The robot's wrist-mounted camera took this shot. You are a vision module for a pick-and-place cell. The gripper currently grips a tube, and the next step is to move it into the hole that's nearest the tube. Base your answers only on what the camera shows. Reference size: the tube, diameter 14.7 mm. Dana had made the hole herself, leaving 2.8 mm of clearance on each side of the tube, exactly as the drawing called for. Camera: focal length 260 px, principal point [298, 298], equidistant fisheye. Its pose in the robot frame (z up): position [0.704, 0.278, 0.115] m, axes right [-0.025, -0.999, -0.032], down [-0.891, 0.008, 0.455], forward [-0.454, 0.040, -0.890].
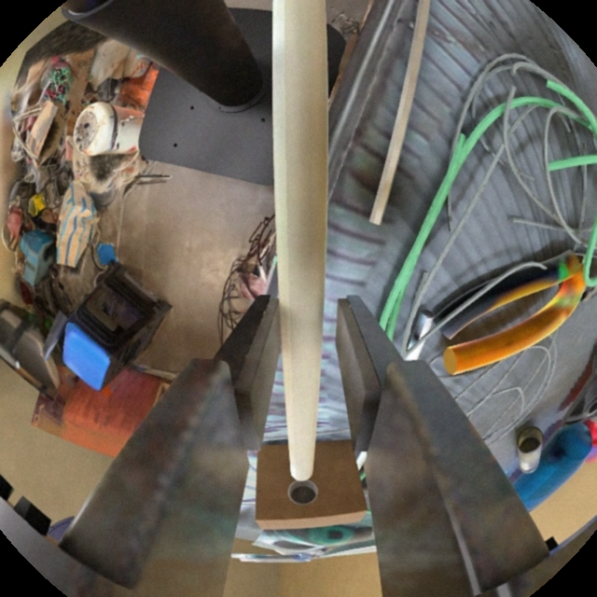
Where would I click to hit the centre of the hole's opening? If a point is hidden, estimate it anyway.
[302, 491]
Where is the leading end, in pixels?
[301, 471]
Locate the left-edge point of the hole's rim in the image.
[289, 492]
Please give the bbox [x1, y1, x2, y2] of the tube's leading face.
[290, 462, 312, 481]
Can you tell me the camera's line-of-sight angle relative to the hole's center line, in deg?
20°
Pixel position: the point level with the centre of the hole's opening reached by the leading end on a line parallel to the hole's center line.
[302, 485]
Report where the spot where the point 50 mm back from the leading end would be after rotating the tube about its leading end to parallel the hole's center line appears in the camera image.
[300, 434]
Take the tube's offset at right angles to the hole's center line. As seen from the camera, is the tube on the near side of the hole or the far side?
far
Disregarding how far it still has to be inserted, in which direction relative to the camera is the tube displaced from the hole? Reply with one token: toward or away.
away
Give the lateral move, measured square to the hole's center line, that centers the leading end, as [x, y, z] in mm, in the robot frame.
[0.0, -0.6, 5.8]
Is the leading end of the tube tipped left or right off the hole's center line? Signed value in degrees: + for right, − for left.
-1
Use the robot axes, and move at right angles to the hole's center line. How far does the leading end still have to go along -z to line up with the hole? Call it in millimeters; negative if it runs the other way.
-5.8
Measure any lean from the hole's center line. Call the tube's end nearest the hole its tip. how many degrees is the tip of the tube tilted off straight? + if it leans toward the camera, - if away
-2°
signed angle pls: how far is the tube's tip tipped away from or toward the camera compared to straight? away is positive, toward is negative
+2°
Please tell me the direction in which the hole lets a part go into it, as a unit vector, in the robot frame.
[-1.00, 0.00, 0.00]
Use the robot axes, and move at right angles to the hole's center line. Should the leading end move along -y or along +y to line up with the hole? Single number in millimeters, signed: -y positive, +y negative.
0.6
